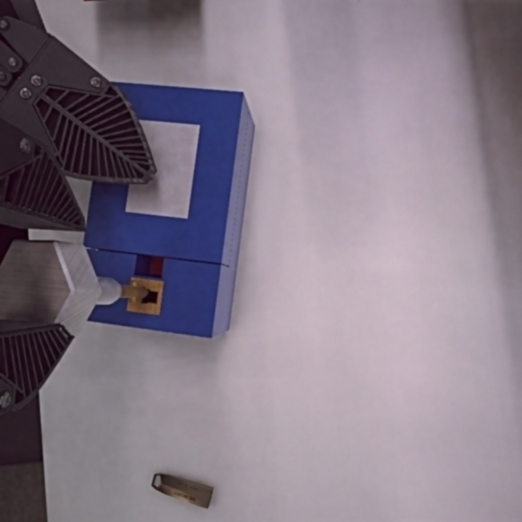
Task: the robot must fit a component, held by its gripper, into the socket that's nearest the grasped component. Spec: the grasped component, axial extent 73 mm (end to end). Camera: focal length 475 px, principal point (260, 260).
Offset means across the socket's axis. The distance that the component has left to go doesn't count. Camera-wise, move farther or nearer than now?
Farther
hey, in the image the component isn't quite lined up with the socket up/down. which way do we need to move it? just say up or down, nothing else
down
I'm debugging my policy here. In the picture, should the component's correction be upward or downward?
Downward
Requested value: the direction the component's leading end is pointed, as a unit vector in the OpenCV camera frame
[0.36, 0.08, 0.93]
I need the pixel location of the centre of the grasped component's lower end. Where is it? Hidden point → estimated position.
(145, 291)
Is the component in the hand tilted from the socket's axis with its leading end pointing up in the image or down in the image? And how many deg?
Down, 1 deg
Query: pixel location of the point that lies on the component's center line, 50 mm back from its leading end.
(74, 289)
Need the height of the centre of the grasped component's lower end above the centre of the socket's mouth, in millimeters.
7.1 mm
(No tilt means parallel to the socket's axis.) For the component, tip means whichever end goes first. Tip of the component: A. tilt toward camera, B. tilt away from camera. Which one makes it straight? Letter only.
B
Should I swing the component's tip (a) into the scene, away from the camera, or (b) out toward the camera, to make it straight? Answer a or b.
a
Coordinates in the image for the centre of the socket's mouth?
(144, 296)
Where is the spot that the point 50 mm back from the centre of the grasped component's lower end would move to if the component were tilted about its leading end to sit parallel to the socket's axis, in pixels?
(102, 291)
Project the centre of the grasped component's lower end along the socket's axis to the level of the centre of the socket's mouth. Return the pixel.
(150, 291)
